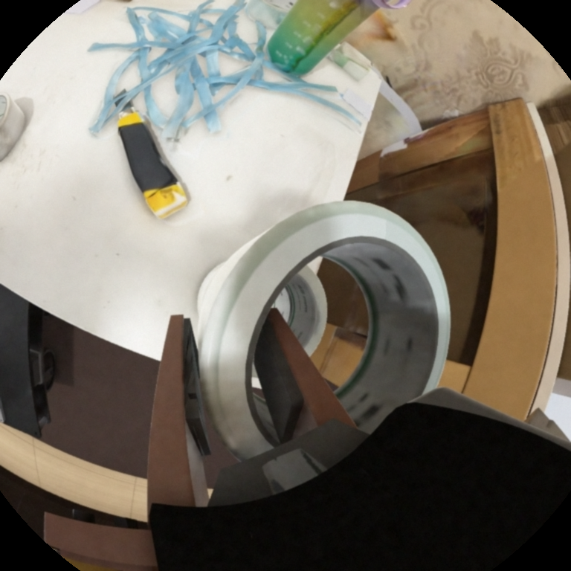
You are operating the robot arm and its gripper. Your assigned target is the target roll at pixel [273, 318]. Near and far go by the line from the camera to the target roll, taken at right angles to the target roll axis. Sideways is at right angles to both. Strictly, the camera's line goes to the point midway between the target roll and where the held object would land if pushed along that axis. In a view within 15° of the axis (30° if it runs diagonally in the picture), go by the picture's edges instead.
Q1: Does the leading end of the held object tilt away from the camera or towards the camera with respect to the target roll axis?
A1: Away
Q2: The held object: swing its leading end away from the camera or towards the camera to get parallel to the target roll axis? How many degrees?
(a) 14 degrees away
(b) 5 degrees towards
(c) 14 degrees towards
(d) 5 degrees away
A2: b
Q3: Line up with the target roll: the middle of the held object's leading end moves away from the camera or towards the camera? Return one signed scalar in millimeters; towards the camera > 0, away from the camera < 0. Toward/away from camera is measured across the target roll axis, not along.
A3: -16.6
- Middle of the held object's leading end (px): (307, 334)
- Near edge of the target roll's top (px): (214, 288)
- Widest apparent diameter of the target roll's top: 128 px
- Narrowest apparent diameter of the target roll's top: 118 px
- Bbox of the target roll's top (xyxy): [207, 251, 327, 378]
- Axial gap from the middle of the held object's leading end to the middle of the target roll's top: 79.3 mm
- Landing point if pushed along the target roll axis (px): (256, 309)
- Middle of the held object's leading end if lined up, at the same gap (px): (331, 345)
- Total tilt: 5 degrees
